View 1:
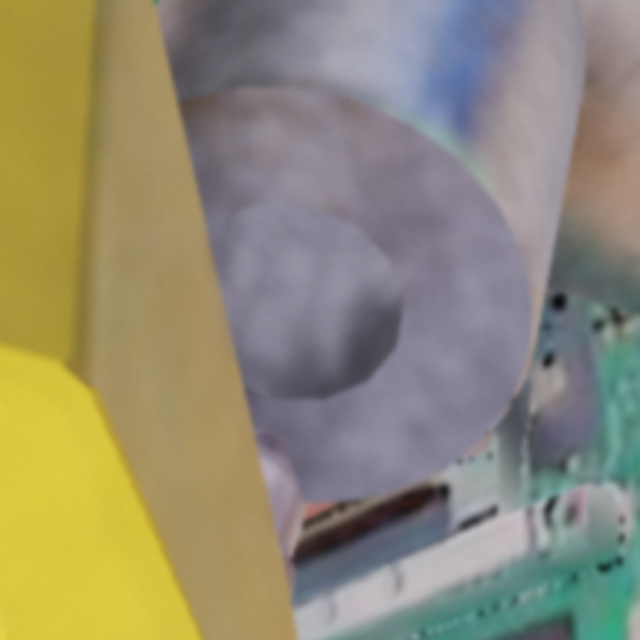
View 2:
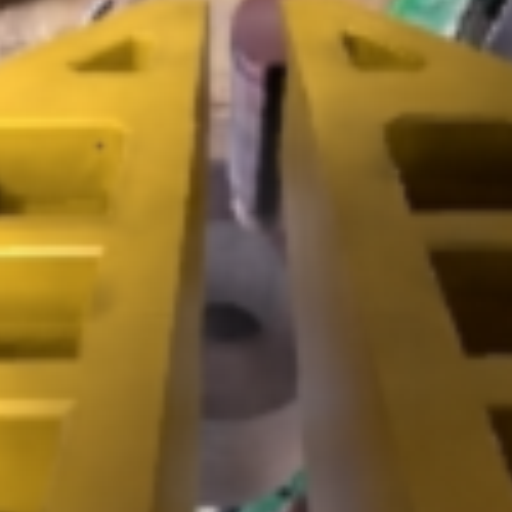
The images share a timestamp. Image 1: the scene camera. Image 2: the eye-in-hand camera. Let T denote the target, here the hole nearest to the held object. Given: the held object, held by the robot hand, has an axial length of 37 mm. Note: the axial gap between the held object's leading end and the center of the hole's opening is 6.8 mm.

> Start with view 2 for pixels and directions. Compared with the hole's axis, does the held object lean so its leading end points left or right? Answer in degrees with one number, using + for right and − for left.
1.3
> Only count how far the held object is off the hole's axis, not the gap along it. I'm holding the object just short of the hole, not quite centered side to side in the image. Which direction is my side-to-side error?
Rightward.
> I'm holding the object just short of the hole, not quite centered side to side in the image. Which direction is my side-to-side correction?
Leftward.
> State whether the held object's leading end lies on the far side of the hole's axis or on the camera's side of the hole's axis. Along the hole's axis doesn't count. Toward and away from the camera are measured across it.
far side
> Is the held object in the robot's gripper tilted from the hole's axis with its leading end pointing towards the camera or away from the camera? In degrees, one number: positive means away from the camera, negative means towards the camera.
0.4
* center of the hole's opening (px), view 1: (290, 303)
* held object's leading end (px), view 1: (264, 445)
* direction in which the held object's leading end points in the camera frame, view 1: [0.16, -0.51, 0.84]
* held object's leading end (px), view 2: (262, 228)
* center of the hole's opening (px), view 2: (225, 279)
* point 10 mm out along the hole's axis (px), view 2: (227, 237)
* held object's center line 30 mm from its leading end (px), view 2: (271, 70)
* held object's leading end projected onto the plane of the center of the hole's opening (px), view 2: (259, 257)
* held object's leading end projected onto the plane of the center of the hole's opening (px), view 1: (287, 372)
